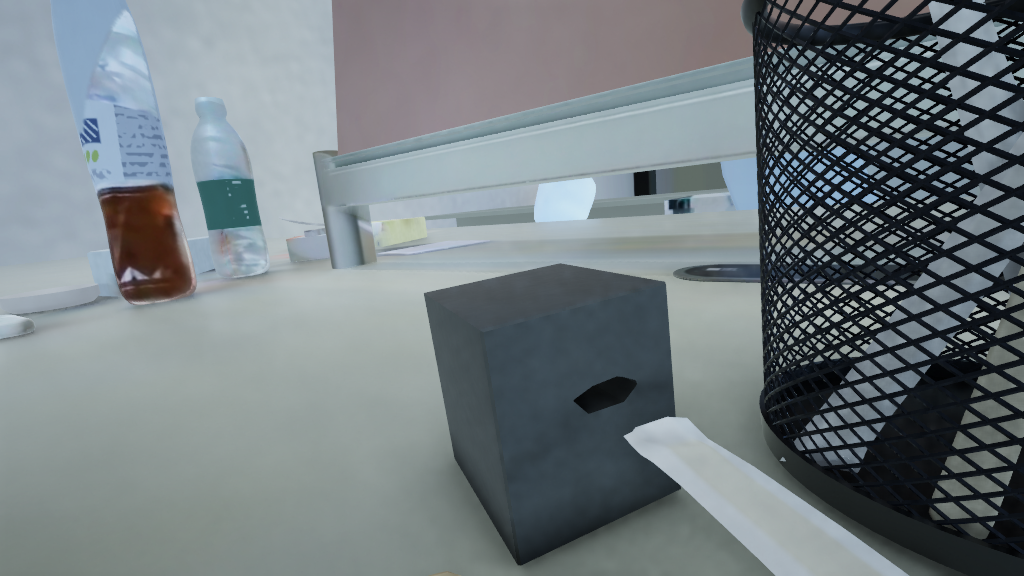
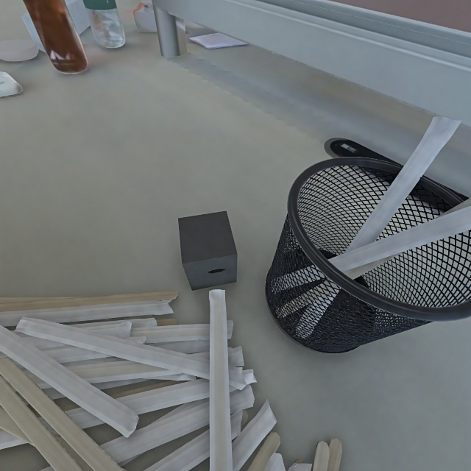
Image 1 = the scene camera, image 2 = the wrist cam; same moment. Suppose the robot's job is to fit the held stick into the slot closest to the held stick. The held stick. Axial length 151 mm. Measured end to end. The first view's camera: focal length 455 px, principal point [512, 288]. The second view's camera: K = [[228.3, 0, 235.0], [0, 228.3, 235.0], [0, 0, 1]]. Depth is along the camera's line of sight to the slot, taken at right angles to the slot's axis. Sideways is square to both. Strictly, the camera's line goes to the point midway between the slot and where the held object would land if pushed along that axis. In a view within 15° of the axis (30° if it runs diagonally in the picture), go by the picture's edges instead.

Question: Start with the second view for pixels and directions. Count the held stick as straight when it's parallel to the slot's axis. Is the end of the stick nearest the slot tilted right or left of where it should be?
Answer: right
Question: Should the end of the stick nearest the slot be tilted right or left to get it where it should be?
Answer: left
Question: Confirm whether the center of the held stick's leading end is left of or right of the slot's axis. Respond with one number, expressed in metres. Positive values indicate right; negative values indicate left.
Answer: -0.0016
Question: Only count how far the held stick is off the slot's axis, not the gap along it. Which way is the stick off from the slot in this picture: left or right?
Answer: left
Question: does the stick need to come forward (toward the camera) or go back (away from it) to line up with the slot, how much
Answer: back, 0.6 mm
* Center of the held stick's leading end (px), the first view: [653, 427]
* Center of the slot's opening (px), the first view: [606, 393]
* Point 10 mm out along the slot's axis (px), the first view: [643, 416]
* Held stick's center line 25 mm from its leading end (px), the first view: [801, 548]
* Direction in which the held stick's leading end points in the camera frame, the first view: [-0.26, -0.16, 0.95]
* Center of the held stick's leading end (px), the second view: [217, 289]
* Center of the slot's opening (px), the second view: [216, 270]
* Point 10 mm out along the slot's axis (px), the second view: [218, 283]
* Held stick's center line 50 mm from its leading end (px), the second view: [218, 377]
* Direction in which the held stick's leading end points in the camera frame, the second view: [-0.06, -0.81, 0.59]
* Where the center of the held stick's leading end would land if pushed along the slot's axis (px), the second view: [213, 271]
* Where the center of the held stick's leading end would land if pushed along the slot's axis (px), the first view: [598, 393]
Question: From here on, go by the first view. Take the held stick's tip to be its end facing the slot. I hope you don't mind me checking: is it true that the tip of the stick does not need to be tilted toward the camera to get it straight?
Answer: No
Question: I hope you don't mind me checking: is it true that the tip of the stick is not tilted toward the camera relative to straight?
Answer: Yes
